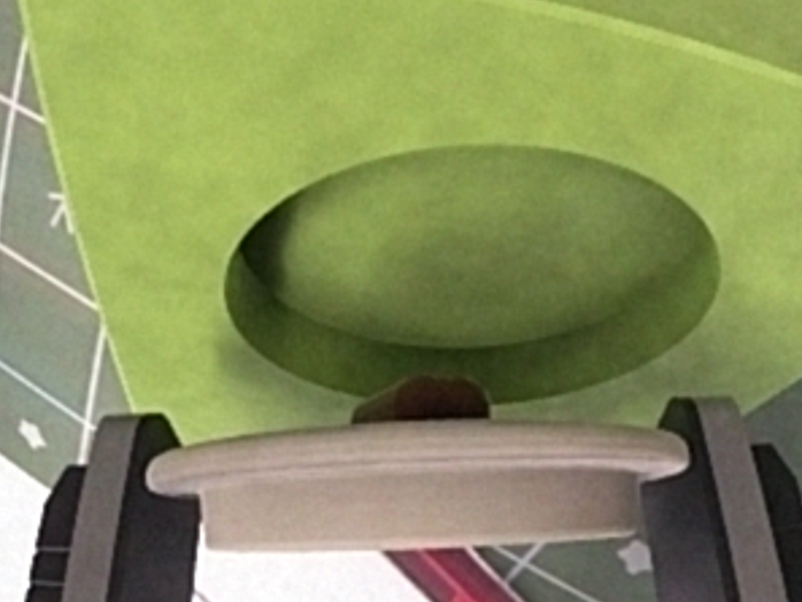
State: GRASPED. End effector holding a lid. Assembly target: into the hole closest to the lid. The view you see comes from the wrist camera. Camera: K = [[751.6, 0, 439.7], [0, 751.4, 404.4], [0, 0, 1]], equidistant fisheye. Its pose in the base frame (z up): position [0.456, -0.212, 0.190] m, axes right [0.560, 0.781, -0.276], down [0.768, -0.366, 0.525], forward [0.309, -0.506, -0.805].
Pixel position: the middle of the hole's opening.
(474, 312)

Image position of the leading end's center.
(414, 389)

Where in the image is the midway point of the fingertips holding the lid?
(417, 460)

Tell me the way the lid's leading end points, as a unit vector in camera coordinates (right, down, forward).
[-0.04, -0.98, 0.18]

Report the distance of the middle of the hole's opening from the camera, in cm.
9.6 cm

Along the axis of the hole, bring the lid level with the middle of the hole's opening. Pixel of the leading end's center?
(413, 300)

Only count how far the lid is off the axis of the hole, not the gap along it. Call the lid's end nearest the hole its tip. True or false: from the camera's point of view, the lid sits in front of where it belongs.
True

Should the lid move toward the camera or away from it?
away

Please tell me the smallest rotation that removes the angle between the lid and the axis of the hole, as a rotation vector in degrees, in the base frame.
[-6, -10, 3]

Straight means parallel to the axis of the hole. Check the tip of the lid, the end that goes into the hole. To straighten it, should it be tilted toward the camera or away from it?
Away from it

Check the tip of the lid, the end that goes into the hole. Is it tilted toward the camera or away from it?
Toward the camera

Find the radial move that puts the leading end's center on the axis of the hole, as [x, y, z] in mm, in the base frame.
[6.0, 4.0, -4.1]

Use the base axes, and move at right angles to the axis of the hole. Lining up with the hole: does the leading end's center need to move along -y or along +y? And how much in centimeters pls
0.4 cm +y

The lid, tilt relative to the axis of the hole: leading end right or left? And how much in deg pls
1 degree left
